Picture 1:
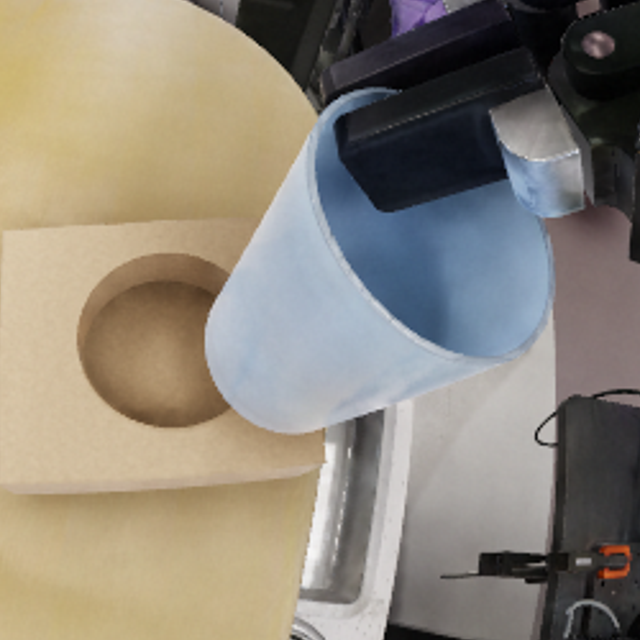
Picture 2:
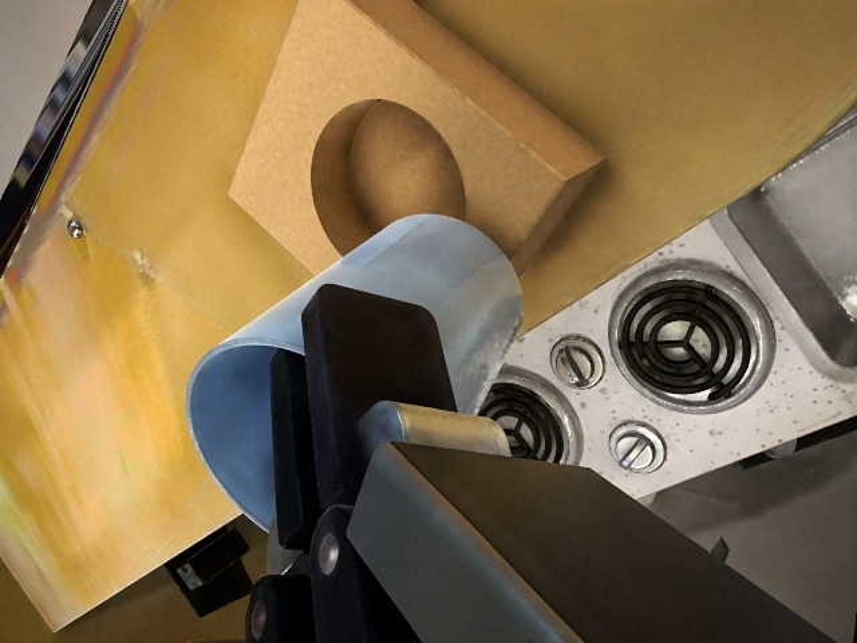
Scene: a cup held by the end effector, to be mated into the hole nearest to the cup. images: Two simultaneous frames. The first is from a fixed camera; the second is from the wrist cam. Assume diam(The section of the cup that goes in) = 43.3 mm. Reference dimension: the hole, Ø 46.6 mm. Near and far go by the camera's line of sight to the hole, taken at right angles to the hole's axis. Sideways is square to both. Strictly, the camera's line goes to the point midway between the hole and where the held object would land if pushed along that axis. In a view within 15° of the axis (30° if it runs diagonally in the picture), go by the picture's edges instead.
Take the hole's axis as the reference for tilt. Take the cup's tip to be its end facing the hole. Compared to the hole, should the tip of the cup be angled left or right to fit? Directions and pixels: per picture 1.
Right.
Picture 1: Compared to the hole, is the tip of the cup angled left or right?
Left.
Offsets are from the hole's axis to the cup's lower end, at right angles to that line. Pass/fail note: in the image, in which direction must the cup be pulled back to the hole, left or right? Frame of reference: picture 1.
Left
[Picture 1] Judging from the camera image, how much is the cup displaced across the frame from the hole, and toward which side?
27.2 mm toward the right
